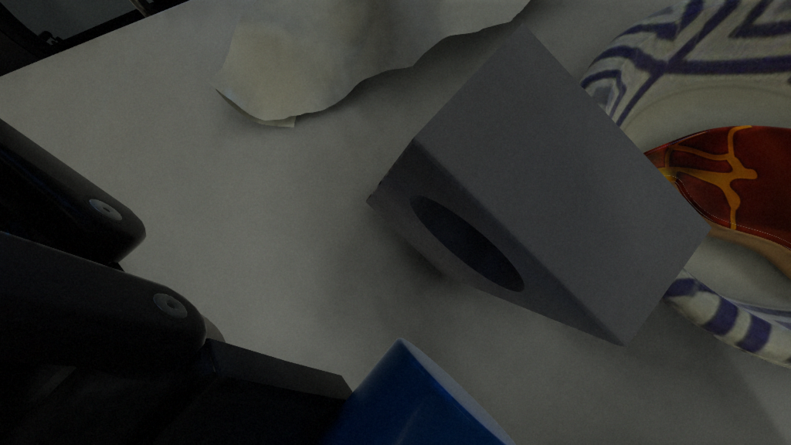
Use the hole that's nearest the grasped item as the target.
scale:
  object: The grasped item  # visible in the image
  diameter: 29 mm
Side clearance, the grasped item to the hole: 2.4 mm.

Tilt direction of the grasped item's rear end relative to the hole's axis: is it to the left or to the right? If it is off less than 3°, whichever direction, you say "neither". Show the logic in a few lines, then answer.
Leading end at [456, 389]
10 mm back along its center line: [422, 433]
If it were straight, that would be at [422, 432]
The difference has a component of 1.1 px to the right
At about 5.94 px/mm, that's 1.1 / 5.94 = 0.2 mm
Its rear end leans asin(0.2 / 10) = 1° that way, so its leading end points to the left
Answer: neither
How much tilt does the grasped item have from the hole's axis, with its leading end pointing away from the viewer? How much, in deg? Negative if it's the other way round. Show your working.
If it were straight, the grasped item would be seen about 96° from end-on
It's seen about 95° from end-on
Its rear end leans 96 - 95 = 1° toward the viewer, so its leading end points away from the viewer
Answer: 1
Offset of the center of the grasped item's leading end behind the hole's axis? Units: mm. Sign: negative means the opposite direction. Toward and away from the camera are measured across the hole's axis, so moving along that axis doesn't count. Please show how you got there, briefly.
Leading end at [456, 389], hole at [462, 243]
Gap along the axis ≈ 24.7 mm
Pushed straight in, it lands at [534, 290]
Its miss has a component of 7.6 px toward the viewer
Scale that way ≈ 1.08 px/mm
Offset = 7.6 / 1.08 = 7.0 mm
Answer: -7.0
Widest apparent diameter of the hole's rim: 147 px
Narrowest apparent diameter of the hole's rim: 33 px
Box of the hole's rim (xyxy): [409, 194, 524, 291]
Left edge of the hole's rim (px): [409, 202]
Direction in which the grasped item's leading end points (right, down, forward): [0.66, -0.74, 0.16]
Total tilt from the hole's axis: 1°
